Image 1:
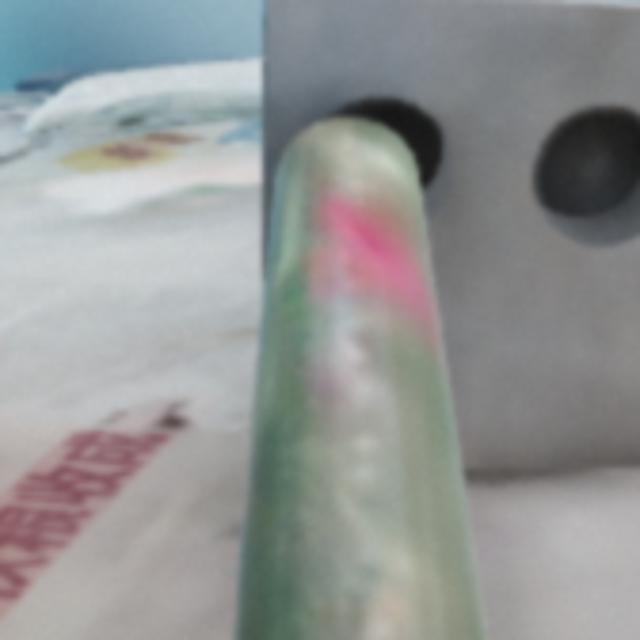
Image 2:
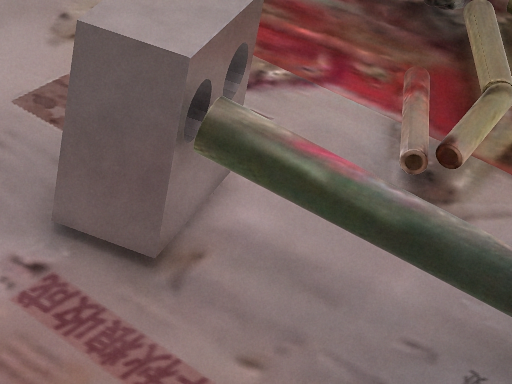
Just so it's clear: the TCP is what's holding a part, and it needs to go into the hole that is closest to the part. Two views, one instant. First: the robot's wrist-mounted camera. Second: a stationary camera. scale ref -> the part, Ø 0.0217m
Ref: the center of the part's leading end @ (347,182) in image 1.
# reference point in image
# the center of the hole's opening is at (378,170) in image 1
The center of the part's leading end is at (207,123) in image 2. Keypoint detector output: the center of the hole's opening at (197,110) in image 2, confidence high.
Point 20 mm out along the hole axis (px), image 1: (384,200)
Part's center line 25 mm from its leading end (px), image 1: (348,252)
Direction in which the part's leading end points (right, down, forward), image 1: [-0.12, -0.53, 0.84]
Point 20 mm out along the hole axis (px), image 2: (250,128)
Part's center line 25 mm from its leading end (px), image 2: (270,155)
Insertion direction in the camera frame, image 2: [-0.92, -0.32, 0.22]
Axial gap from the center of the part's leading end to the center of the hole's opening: 5.9 mm
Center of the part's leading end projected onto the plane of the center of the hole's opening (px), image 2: (192,118)
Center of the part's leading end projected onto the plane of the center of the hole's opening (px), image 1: (346,173)
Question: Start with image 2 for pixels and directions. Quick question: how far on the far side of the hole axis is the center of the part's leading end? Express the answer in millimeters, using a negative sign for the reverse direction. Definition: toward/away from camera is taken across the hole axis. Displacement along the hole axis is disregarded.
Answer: -4.2
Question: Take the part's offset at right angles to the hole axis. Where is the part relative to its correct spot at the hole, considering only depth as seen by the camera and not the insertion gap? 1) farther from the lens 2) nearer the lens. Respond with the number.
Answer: 2
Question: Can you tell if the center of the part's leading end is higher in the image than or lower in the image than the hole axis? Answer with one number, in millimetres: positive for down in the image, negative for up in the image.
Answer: 3.0
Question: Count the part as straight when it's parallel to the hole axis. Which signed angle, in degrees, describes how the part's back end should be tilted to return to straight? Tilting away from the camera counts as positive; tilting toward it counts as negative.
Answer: -4°
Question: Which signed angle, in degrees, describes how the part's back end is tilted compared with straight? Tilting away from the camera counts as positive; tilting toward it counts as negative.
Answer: +4°
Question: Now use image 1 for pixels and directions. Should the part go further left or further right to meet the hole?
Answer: right
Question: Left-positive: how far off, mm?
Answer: 5.1 mm
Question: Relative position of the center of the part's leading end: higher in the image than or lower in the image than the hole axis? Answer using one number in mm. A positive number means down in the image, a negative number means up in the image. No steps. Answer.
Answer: 0.3
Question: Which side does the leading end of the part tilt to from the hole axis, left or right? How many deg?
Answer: 1 degree right
